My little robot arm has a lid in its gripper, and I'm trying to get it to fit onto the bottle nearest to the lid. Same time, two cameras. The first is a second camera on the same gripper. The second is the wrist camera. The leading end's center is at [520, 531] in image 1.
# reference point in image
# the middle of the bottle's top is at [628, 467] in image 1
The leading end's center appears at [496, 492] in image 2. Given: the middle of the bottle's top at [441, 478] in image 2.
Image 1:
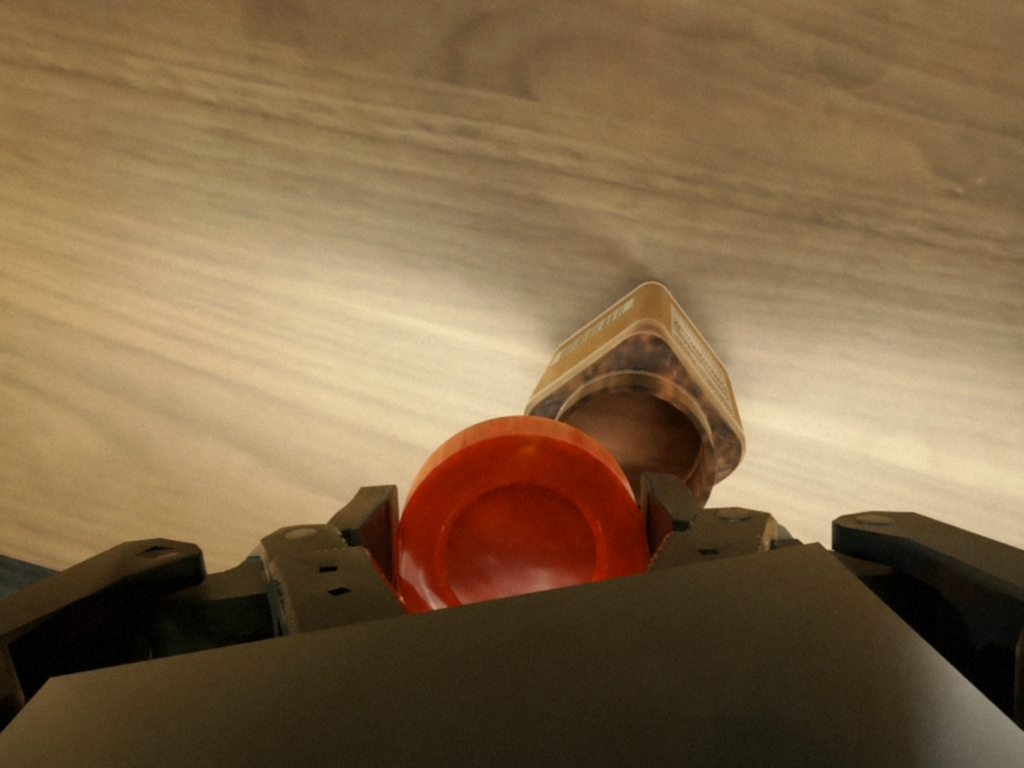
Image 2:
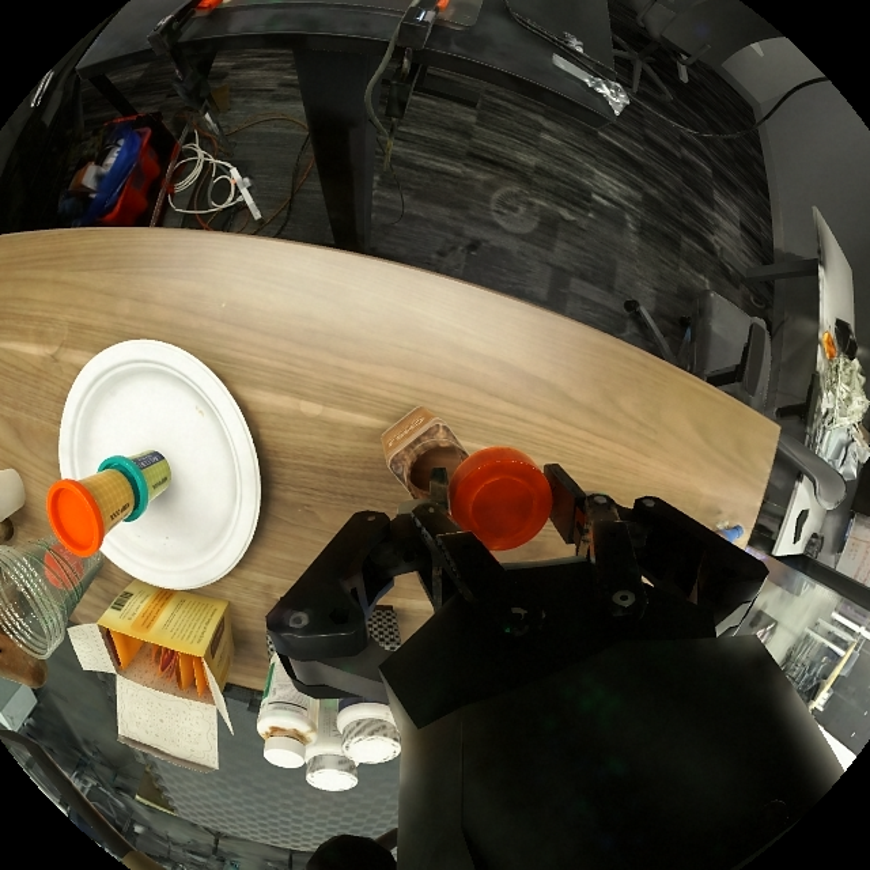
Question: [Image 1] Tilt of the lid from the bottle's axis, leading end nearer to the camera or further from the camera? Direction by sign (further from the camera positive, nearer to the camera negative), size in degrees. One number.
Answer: 7.5

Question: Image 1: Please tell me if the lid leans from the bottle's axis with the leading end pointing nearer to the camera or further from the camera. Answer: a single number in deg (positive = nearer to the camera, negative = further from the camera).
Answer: -7.5

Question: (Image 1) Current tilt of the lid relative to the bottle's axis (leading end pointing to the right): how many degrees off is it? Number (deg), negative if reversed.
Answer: -8.0

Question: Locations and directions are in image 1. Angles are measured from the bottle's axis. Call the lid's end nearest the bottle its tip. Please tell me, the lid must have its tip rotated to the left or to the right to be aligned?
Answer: To the right.

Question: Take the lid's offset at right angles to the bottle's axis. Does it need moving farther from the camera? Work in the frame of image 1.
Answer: No.

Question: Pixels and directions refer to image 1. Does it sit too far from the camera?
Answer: Yes.

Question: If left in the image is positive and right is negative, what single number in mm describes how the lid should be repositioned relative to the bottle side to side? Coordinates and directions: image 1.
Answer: -18 mm

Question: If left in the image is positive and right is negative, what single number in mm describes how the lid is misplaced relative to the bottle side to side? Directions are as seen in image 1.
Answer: +18 mm
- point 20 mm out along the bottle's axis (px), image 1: [623, 501]
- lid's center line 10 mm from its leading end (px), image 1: [520, 548]
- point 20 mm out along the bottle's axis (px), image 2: [450, 490]
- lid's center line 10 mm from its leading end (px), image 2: [500, 502]
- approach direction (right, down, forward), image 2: [-0.19, -0.18, 0.97]
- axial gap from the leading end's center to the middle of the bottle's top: 33 mm
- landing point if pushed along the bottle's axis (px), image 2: [475, 473]
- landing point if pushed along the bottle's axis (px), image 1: [542, 472]
